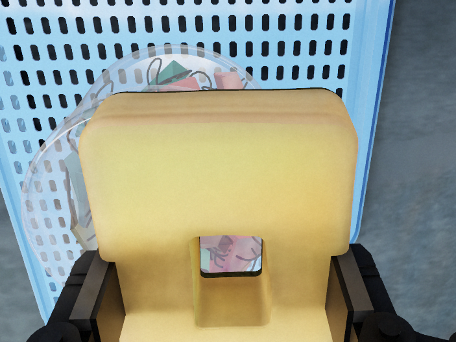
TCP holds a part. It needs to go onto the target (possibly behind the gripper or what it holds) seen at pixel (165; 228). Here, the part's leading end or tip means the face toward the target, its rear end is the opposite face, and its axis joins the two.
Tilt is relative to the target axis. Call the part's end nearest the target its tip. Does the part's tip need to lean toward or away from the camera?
It needs to lean away from the camera.
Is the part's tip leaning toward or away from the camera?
It's leaning toward the camera.
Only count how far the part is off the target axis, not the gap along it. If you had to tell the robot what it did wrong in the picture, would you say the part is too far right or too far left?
I'd say it's too far right.
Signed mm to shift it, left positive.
21.6 mm
